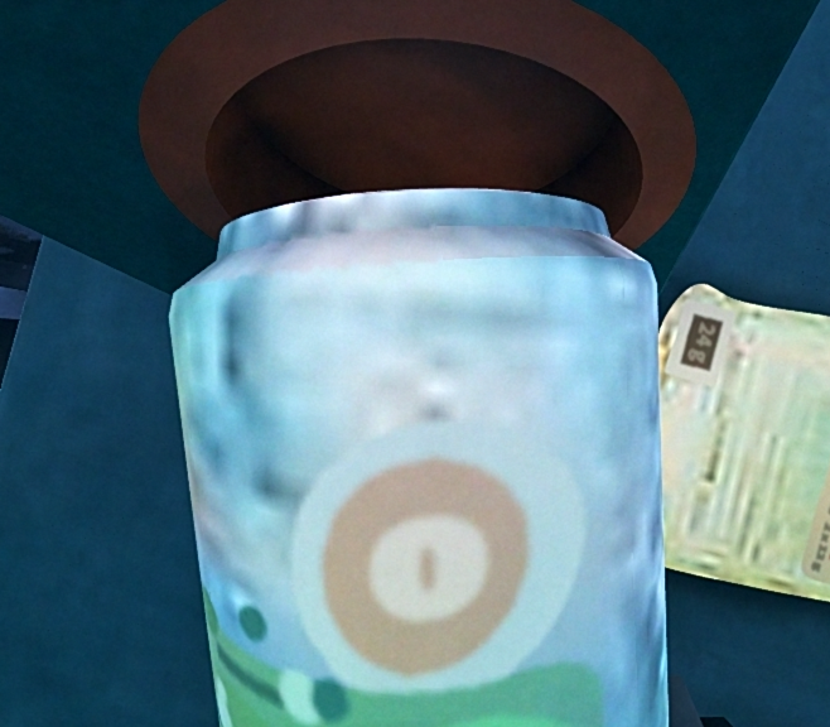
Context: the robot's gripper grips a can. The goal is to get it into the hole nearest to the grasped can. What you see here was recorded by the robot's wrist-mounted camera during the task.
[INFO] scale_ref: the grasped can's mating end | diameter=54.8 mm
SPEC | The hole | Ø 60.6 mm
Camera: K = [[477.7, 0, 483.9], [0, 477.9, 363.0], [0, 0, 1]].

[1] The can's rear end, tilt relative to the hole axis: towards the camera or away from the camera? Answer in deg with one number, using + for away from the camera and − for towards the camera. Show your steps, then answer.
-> If it were straight, the can would be seen about 61° from end-on
It's seen about 80° from end-on
Its rear end leans 80 - 61 = 19° away from the camera, so its leading end points towards the camera
Answer: 19
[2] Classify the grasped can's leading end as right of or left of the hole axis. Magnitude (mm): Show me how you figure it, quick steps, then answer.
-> Leading end at (421, 232), hole at (434, 216)
Gap along the axis ≈ 9.1 mm
Pushed straight in, it lands at (422, 168)
Its miss has a component of 12.1 px left
Scale that way ≈ 7.17 px/mm
Offset = 12.1 / 7.17 = 1.7 mm
Answer: Left, 1.7 mm
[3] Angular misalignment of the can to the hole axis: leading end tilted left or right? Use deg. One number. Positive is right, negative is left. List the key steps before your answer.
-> Leading end at (421, 232)
50 mm back along its center line: (449, 611)
If it were straight, that would be at (420, 687)
The difference has a component of 31.5 px right
At about 8.61 px/mm, that's 31.5 / 8.61 = 3.7 mm
Its rear end leans asin(3.7 / 50) = 4° that way, so its leading end points left
Answer: -4
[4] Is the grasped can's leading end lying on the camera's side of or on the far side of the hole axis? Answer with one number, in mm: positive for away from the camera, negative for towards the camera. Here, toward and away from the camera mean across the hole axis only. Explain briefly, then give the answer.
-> Leading end at (421, 232), hole at (434, 216)
Gap along the axis ≈ 9.1 mm
Pushed straight in, it lands at (422, 168)
Its miss has a component of 47.1 px towards the camera
Scale that way ≈ 4.14 px/mm
Offset = 47.1 / 4.14 = 11.4 mm
Answer: -11.4
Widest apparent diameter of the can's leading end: 389 px
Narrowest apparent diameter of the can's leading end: 75 px
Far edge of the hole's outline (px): (432, 292)
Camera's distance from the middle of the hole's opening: 7.7 cm
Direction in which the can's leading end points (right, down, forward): [-0.06, -0.99, -0.10]
